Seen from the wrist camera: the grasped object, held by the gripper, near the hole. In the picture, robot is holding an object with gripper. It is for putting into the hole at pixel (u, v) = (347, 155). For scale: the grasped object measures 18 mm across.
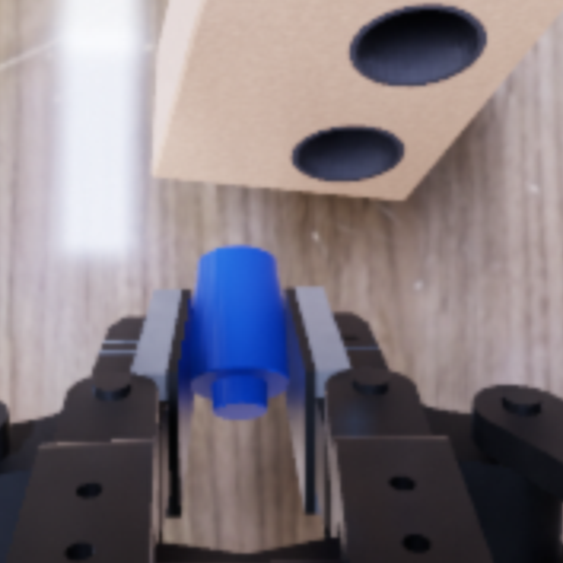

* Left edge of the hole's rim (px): (297, 157)
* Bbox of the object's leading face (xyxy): [197, 244, 277, 281]
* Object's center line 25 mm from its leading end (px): (239, 393)
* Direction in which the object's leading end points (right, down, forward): [-0.03, -0.82, 0.58]
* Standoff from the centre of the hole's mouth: 0.0259 m
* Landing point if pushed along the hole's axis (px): (236, 146)
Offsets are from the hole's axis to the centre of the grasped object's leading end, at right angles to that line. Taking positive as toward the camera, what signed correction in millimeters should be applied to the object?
-5.7 mm
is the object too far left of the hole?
yes
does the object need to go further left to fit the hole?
no
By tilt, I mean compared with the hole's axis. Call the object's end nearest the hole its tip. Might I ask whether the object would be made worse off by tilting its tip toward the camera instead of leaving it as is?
No
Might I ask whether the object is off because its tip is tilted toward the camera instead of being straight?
No
